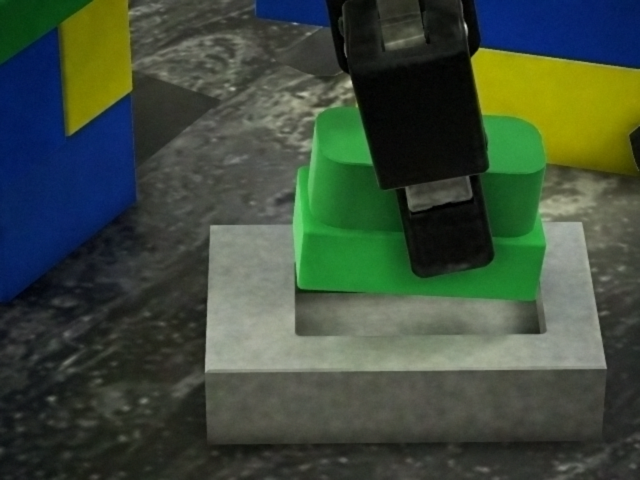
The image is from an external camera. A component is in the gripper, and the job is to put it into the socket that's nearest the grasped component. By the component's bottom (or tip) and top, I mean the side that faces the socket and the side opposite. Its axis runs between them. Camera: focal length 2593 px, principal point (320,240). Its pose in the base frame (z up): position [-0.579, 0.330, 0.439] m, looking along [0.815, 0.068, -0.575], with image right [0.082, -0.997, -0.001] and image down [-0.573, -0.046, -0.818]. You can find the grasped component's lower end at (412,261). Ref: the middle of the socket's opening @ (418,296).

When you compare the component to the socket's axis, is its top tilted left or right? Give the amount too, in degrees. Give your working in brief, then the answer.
Bottom at (412,261)
10 mm back along its center line: (417,230)
If it were straight, that would be at (413,230)
The difference has a component of 3.8 px right
At about 3.79 px/mm, that's 3.8 / 3.79 = 1.0 mm
Its top leans asin(1.0 / 10) = 6° that way, so its bottom points left
Answer: right, 6°

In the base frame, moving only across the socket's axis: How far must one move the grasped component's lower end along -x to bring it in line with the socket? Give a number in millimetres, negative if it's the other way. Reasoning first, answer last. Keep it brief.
Move right ≈ 1.7 mm, along [0.04, -1.00, 0.00]
Move farther from the camera ≈ 1.4 mm, along [1.00, 0.04, 0.00]
x: 1.7 × 0.04 + 1.4 × 1.0 = 1.5 mm
Answer: -1.5

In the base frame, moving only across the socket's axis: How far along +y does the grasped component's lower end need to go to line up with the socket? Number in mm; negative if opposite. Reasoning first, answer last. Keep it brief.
Move right ≈ 1.7 mm, along [0.04, -1.00, 0.00]
Move farther from the camera ≈ 1.4 mm, along [1.00, 0.04, 0.00]
y: 1.7 × -1.0 + 1.4 × 0.04 = -1.6 mm
Answer: -1.6

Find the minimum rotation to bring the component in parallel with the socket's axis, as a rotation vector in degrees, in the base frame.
[-6, -1, 0]

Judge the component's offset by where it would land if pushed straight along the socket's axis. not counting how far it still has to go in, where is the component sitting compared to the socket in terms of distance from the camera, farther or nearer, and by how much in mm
nearer, 1.4 mm

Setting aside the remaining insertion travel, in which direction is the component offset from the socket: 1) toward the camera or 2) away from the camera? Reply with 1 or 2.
1

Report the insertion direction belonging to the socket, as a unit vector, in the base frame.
[0.00, 0.00, -1.00]

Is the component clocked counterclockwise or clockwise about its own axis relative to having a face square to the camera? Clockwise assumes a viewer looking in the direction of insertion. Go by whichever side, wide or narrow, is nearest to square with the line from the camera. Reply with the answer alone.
counterclockwise

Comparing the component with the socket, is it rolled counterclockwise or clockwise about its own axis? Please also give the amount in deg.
counterclockwise, 2°

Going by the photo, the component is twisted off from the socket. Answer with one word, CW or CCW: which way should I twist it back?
CW

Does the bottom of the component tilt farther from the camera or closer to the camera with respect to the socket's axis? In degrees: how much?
closer, 1°
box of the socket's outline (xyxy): [294, 257, 547, 336]
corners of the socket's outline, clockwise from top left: (294,259), (536,257), (547,334), (295,336)
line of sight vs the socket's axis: 54°
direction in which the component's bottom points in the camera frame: [-0.10, 0.82, 0.56]
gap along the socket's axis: 12.5 mm
